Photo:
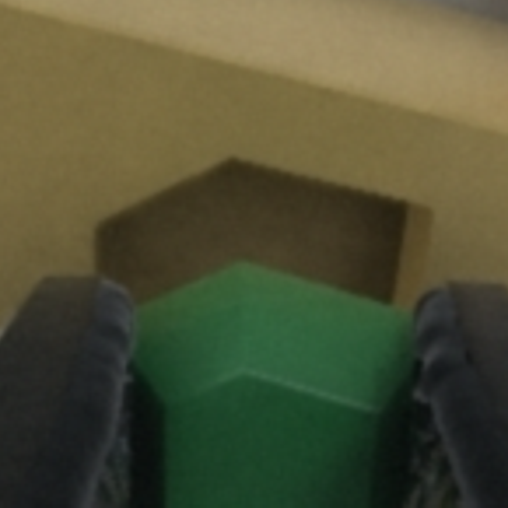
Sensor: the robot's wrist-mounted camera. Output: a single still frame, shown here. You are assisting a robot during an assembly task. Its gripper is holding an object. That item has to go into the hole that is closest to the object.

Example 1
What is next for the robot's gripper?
Tilt the object's back end 4° right and 10° away from the camera, pivoting on its leading end. Then slide it straight in.
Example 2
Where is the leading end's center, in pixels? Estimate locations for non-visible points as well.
(264, 371)
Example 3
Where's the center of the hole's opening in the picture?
(254, 303)
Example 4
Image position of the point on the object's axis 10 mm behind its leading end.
(264, 438)
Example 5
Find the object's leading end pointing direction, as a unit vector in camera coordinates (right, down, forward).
[0.01, -0.18, 0.98]
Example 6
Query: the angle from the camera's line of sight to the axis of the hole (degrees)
30
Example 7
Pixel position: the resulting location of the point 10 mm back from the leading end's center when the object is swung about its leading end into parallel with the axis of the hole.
(280, 462)
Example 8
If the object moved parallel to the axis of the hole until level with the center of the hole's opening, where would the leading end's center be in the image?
(254, 307)
